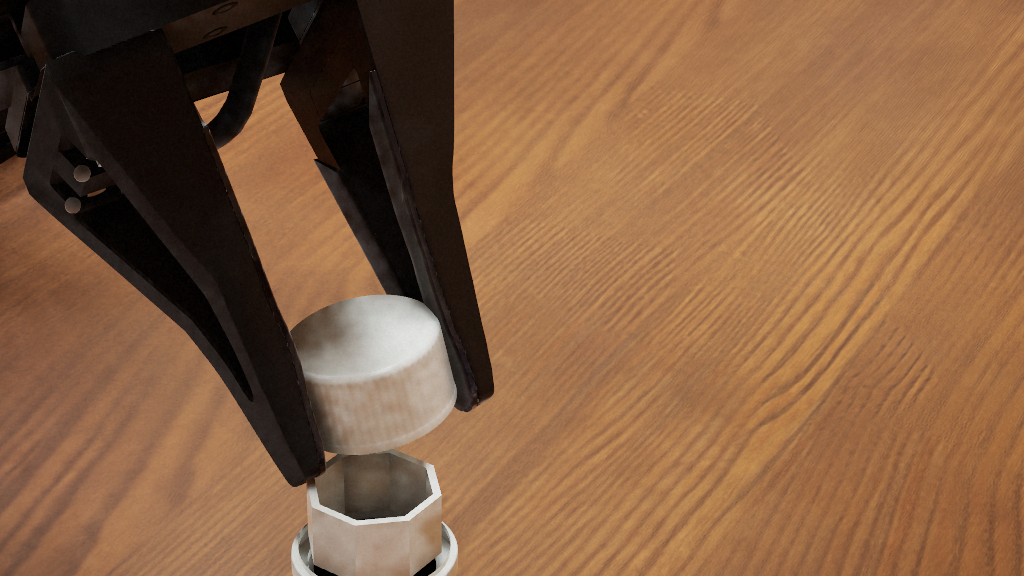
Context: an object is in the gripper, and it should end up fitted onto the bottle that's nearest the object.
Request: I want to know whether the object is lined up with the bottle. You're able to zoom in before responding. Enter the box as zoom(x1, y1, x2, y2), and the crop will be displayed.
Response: zoom(190, 266, 500, 576)
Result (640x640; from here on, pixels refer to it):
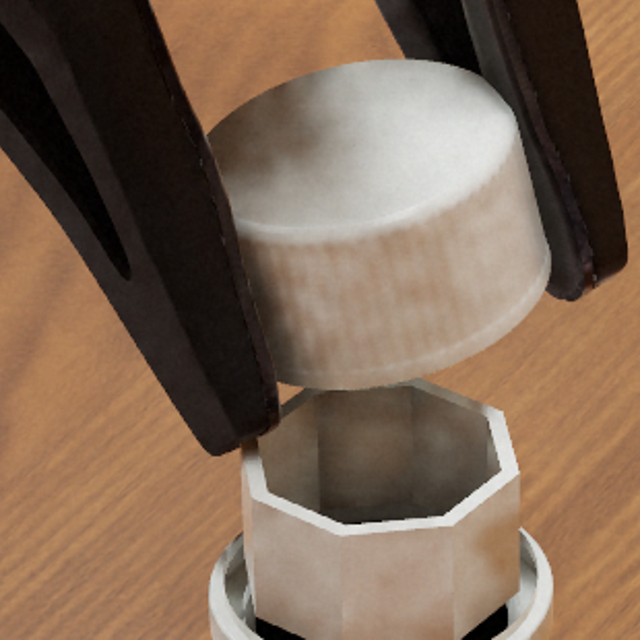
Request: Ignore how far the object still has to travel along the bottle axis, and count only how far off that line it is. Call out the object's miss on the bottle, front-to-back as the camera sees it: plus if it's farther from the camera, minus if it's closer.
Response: +16 mm
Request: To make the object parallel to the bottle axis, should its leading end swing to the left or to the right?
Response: Left
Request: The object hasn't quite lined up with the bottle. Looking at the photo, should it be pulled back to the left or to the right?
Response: It should be pulled back to the left.
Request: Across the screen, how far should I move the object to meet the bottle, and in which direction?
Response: 1 mm to the left
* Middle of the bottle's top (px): (378, 453)
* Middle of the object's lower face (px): (384, 292)
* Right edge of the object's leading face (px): (551, 262)
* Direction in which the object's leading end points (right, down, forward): [0.17, 0.85, 0.50]
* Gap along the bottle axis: 0.006 m
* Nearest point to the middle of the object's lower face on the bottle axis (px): (377, 393)
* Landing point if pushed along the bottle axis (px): (385, 351)
